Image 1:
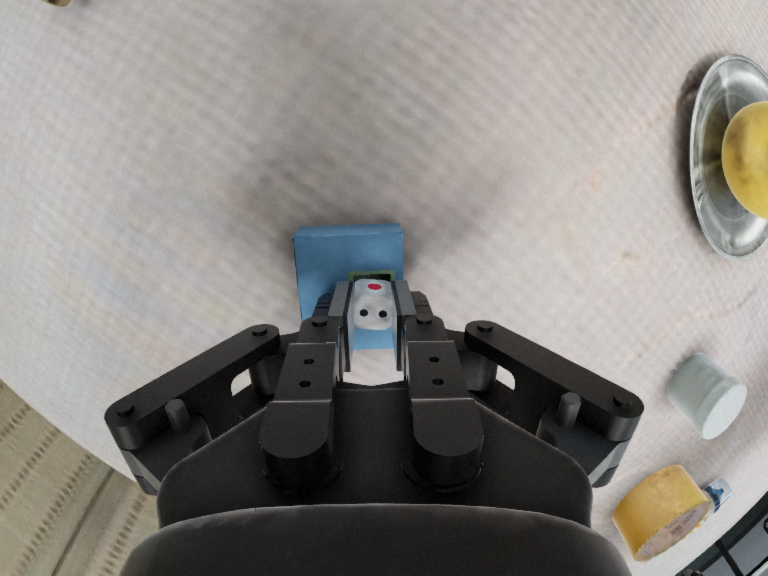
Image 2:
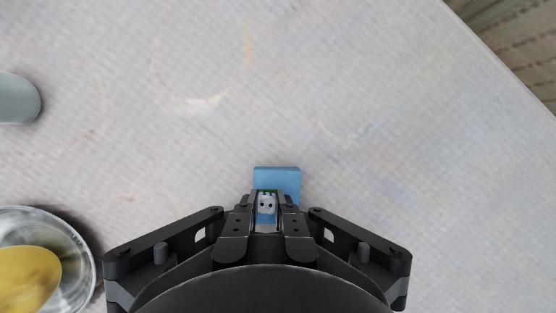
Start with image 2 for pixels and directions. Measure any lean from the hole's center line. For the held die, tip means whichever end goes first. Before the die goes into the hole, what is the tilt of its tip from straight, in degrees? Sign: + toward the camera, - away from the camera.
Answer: -6°
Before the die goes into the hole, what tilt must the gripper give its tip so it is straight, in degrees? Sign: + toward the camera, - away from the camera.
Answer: +6°
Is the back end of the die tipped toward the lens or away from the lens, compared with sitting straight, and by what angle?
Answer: Toward the lens, 6°
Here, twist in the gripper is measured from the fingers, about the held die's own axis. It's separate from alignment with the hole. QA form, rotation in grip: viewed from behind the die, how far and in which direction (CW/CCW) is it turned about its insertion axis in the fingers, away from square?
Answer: 6° CW
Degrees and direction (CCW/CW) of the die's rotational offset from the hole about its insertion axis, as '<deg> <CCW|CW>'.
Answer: 6 CW
